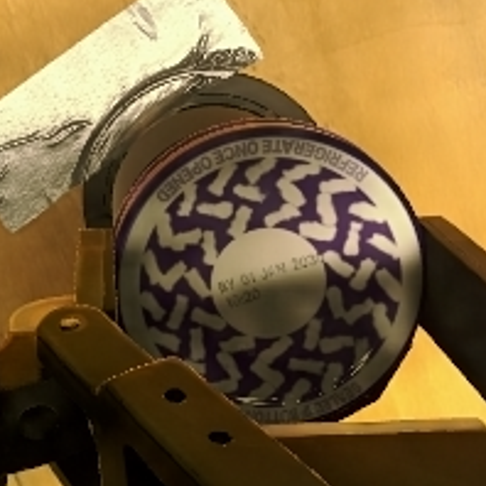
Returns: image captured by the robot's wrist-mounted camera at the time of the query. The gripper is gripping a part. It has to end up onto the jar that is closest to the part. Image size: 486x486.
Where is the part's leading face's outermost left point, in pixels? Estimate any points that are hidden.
[106, 269]
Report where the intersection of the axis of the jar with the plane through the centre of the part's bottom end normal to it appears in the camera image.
[303, 341]
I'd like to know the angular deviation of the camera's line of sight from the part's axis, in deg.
22 deg
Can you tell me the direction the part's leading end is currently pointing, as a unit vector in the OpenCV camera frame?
[0.02, -0.17, 0.99]
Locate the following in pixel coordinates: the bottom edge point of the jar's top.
[284, 436]
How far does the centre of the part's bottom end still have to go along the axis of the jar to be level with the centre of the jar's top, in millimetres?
13.9 mm
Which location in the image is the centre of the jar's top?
[288, 318]
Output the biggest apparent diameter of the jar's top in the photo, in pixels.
256 px
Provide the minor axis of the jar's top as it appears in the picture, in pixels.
236 px
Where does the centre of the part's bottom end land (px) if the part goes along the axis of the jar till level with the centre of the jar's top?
[248, 252]
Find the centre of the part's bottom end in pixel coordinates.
[260, 270]
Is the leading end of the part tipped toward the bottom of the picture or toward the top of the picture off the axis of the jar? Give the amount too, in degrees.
Up, 1 deg
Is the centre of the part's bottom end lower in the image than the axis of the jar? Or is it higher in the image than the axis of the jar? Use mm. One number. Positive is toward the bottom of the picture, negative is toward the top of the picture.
-16.2
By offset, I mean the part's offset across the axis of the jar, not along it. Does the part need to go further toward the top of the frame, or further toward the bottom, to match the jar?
Further toward the bottom
